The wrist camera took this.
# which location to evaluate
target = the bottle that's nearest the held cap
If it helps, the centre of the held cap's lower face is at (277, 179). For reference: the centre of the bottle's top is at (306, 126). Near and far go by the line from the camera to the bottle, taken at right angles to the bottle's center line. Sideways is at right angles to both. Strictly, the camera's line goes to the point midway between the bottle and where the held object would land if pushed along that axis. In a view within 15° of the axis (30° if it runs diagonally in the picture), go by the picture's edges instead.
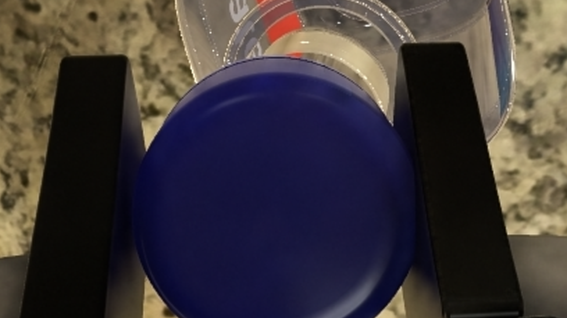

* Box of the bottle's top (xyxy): [219, 40, 394, 206]
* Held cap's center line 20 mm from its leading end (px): (278, 215)
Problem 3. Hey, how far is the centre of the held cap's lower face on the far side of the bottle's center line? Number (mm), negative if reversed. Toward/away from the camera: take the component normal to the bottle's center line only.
-0.1
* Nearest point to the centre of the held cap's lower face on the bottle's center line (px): (282, 181)
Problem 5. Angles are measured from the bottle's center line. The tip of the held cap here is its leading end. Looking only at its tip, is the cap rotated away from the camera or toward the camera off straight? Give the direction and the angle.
Away from the camera, 15°
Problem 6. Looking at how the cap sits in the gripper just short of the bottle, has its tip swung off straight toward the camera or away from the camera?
Its tip has swung 15° away from the camera.
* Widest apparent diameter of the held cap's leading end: 249 px
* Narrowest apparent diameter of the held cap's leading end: 242 px
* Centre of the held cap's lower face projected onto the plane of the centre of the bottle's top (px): (302, 123)
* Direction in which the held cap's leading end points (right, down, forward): [-0.06, -0.17, 0.98]
